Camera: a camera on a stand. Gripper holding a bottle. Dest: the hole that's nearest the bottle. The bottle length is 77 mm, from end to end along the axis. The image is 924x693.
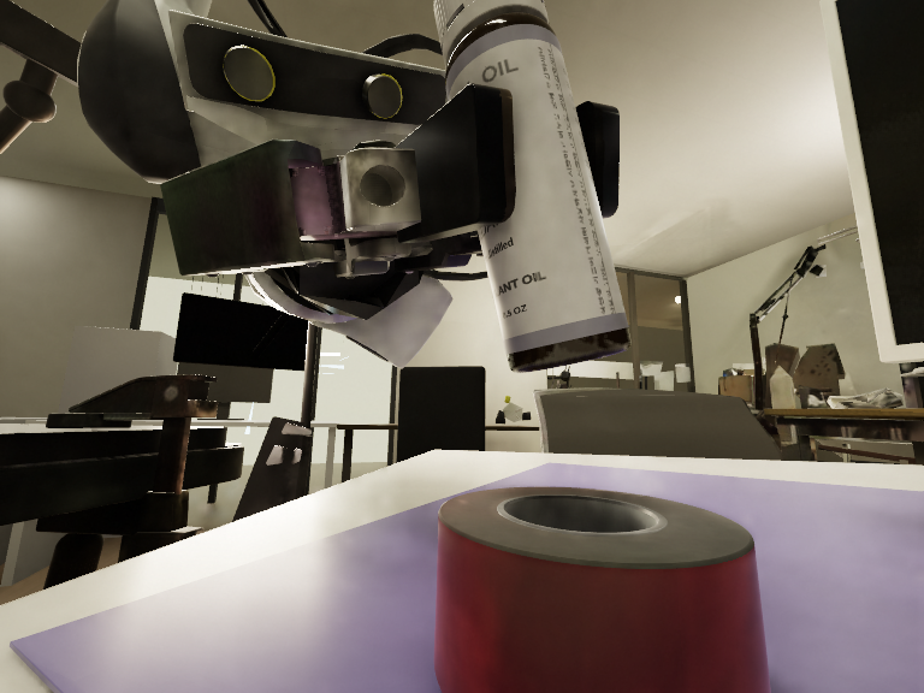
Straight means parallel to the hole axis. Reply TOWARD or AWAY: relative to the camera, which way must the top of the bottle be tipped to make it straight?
AWAY
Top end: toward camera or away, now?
toward
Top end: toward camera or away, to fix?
away
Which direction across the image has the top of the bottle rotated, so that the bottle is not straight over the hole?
Left
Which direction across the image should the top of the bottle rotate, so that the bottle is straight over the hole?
Right
